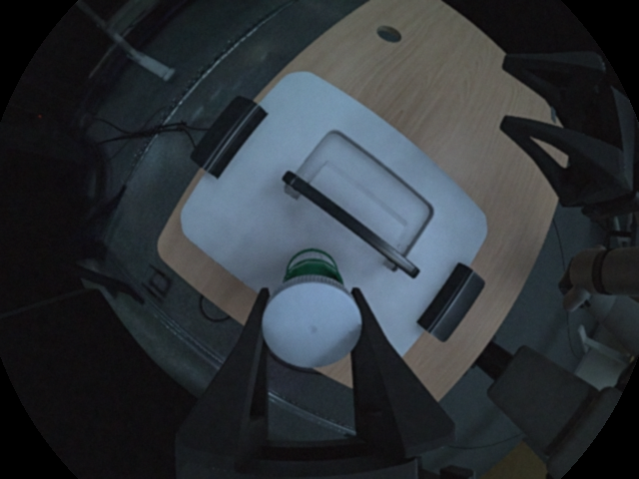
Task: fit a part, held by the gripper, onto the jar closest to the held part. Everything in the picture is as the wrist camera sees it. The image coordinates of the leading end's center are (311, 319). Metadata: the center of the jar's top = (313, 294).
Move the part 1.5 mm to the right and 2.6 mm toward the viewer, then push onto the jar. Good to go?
Not yet. Tilt the part's rear end 3° toward the viewer, pivoting on its leading end. Then make that move, and push it straight on.

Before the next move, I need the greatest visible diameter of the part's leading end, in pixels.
93

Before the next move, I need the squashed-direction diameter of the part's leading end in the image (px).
82

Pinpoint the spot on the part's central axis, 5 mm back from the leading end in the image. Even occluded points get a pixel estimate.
(311, 324)

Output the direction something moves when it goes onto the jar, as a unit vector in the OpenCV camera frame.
[-0.04, -0.08, 1.00]

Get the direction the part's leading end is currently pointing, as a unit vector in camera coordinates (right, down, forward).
[-0.06, -0.13, 0.99]

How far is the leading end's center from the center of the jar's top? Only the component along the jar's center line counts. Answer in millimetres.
28.2 mm

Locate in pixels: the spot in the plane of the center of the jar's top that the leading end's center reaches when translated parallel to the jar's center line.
(310, 298)

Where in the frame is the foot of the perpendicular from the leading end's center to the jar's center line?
(314, 313)

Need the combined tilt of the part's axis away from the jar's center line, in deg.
3
